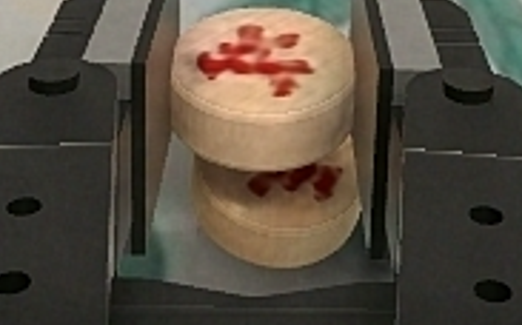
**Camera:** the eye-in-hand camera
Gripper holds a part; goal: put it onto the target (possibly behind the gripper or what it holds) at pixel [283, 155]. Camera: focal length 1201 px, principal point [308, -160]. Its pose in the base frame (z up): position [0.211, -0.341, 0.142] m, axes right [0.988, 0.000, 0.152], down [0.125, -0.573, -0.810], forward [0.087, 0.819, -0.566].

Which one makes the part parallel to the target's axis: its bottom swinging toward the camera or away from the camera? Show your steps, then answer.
If it were straight, the part would be seen about 42° from end-on
It's seen about 53° from end-on
Its top leans 53 - 42 = 11° away from the camera, so its bottom points toward the camera
=> away
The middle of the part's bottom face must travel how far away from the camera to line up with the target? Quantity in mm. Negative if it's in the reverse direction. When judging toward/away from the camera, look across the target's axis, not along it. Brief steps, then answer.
Bottom at [262, 115], target at [283, 155]
Gap along the axis ≈ 11.9 mm
Pushed straight on, it lands at [251, 174]
Its miss has a component of 25.1 px toward the camera
Scale that way ≈ 5.71 px/mm
Offset = 25.1 / 5.71 = 4.4 mm
=> 4.4
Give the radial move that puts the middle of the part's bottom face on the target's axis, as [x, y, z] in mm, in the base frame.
[4.3, 3.9, 0.0]
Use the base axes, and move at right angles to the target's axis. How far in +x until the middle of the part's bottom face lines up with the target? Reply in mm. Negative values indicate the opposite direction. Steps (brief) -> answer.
Move right ≈ 3.8 mm, along [0.99, -0.13, 0.00]
Move away from the camera ≈ 4.4 mm, along [0.13, 0.99, 0.00]
x: 3.8 × 0.99 + 4.4 × 0.13 = 4.3 mm
=> 4.3
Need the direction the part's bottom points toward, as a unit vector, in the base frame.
[0.11, -0.19, -0.98]
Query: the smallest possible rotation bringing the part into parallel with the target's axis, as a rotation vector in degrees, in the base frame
[11, 7, 0]
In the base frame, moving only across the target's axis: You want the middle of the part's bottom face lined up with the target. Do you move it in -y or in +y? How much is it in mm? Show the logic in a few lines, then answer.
Move right ≈ 3.8 mm, along [0.99, -0.13, 0.00]
Move away from the camera ≈ 4.4 mm, along [0.13, 0.99, 0.00]
y: 3.8 × -0.13 + 4.4 × 0.99 = 3.9 mm
=> 3.9 mm +y
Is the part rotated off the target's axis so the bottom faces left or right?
right
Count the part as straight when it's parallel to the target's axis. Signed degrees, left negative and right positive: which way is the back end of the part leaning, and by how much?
-8°
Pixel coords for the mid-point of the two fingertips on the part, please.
[264, 46]
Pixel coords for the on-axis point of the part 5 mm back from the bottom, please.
[263, 83]
